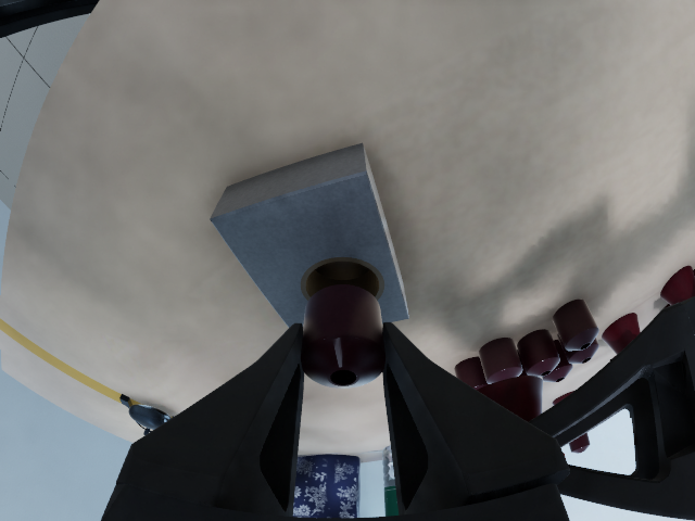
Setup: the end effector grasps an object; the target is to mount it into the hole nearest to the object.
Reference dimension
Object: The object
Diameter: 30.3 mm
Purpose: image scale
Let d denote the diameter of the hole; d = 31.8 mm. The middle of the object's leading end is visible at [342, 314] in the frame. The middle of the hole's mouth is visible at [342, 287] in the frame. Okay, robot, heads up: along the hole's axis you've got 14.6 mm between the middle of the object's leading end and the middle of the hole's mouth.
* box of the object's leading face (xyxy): [304, 283, 380, 339]
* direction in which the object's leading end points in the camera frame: [-0.02, -0.53, 0.85]
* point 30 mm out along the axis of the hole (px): [342, 347]
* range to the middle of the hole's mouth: 13.8 cm
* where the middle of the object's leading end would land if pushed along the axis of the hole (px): [342, 286]
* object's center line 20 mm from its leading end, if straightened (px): [342, 357]
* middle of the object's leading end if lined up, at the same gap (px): [342, 314]
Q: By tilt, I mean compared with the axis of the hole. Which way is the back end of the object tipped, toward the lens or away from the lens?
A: Toward the lens
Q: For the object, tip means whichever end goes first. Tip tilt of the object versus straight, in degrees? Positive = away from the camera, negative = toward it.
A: +12°
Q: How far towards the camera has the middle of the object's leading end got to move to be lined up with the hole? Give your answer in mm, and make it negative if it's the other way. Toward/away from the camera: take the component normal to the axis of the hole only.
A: -0.6
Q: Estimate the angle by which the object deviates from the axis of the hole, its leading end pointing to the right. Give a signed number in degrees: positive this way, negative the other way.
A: 0
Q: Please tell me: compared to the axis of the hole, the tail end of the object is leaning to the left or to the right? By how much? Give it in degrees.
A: 0°
